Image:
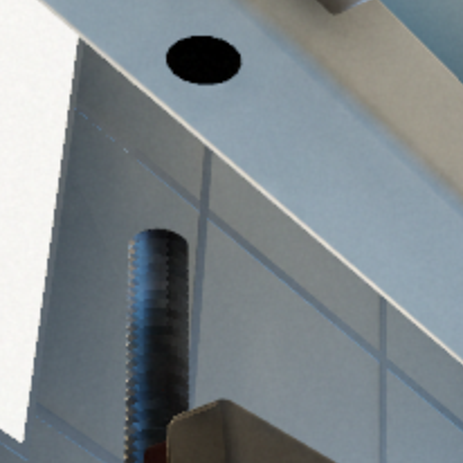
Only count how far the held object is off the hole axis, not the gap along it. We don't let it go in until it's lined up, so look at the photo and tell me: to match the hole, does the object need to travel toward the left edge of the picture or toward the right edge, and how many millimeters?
Toward the right edge, 2.3 mm
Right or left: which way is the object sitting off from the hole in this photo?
left
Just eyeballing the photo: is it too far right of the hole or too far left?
It's too far left.
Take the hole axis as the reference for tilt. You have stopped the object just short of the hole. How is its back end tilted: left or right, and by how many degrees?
Right, 4.5°
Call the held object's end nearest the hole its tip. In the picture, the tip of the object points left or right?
left
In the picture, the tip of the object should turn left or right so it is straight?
right
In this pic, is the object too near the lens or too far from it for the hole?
Too far
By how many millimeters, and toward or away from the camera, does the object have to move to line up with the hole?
2.0 mm toward the camera.
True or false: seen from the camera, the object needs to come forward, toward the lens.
True
